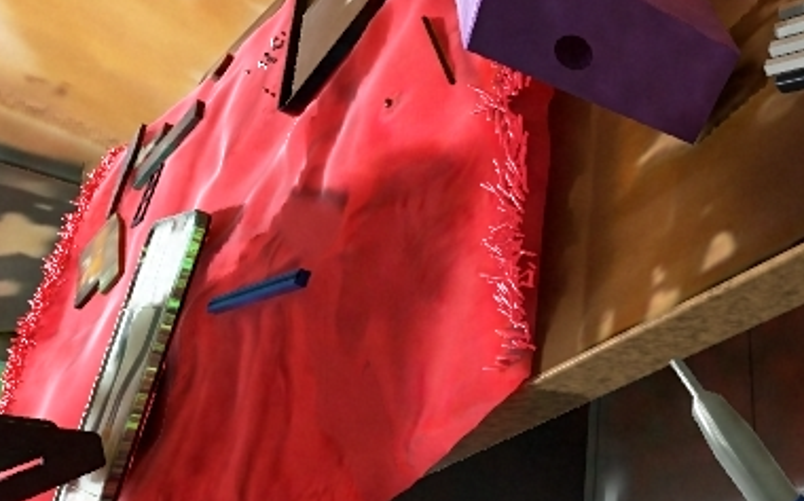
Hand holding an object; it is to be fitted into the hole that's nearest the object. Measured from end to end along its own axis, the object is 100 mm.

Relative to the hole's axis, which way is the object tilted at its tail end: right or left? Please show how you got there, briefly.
Leading end at (674,359)
20 mm back along its center line: (754,470)
If it were straight, that would be at (710,469)
The difference has a component of 43.8 px right
At about 7.48 px/mm, that's 43.8 / 7.48 = 5.9 mm
Its tail end leans asin(5.9 / 20) = 17° that way, so its leading end points left
Final answer: right
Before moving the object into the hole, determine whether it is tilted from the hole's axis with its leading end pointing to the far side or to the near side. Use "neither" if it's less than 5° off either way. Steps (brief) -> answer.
If it were straight, the object would be seen about 48° from end-on
It's seen about 83° from end-on
Its tail end leans 83 - 48 = 35° to the far side, so its leading end points to the near side
Final answer: near side
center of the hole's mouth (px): (573,53)
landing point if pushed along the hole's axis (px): (571,51)
